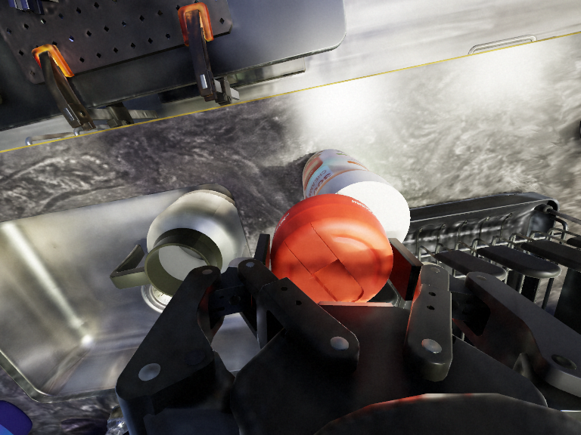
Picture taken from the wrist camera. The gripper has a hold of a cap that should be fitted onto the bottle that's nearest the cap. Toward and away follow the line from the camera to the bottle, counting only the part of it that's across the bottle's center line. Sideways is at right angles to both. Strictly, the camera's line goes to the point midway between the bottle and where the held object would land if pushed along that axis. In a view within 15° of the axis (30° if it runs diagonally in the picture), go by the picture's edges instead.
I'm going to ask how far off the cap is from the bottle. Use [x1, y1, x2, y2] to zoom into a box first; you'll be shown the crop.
[150, 90, 420, 360]
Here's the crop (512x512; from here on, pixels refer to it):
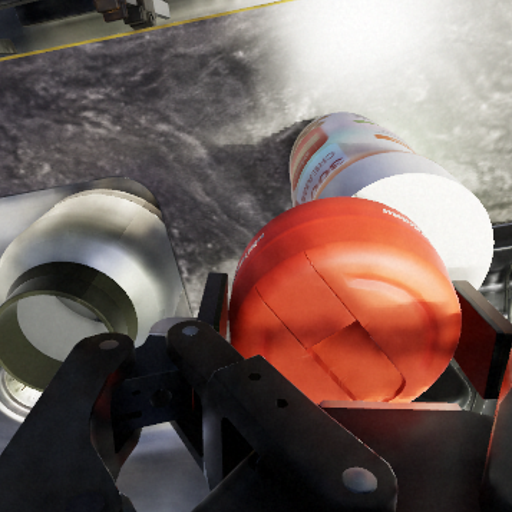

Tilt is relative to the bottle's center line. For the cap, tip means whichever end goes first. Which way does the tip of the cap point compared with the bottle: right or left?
Right

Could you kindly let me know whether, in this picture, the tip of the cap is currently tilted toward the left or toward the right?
The tip is tilted toward the right.

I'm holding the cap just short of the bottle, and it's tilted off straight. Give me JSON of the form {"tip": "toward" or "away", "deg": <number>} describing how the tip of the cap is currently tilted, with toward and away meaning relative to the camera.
{"tip": "toward", "deg": 5.6}

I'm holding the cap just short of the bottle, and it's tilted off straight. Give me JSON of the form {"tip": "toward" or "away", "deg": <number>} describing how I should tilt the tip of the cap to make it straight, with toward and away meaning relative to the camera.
{"tip": "away", "deg": 5.6}

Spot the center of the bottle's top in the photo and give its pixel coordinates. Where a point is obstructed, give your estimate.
(403, 261)

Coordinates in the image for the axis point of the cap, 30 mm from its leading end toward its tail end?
(345, 346)

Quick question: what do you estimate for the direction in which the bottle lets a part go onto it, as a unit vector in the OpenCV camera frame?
[-0.02, -0.39, 0.92]

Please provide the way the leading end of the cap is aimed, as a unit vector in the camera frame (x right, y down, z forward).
[-0.01, -0.49, 0.87]

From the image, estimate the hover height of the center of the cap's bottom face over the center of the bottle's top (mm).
7.0 mm

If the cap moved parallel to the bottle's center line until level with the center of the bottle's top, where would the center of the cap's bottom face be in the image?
(330, 281)
